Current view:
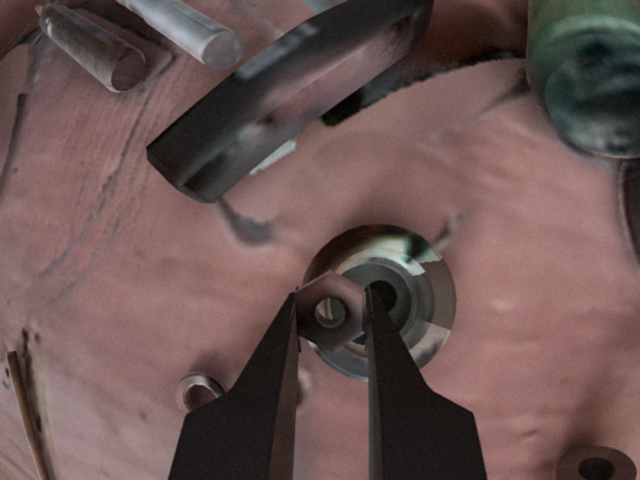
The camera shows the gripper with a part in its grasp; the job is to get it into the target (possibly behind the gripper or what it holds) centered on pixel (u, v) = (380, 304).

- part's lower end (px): (331, 305)
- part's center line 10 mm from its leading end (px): (330, 314)
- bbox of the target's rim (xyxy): [325, 249, 433, 358]
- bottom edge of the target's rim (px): (380, 358)
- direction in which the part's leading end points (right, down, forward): [0.06, 0.03, 1.00]
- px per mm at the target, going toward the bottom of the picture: 4.3
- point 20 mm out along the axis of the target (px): (394, 309)
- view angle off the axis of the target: 7°
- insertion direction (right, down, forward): [0.07, 0.15, 0.99]
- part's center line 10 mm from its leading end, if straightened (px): (329, 308)
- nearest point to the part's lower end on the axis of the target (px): (382, 304)
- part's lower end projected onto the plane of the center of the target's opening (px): (331, 304)

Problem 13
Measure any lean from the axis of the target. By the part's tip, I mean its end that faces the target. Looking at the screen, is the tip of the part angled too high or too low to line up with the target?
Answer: Too high

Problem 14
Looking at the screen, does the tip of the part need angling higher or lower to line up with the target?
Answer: Lower

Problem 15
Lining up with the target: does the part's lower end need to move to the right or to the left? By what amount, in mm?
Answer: right, 11.3 mm

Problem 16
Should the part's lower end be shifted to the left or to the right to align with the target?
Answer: right
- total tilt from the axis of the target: 7°
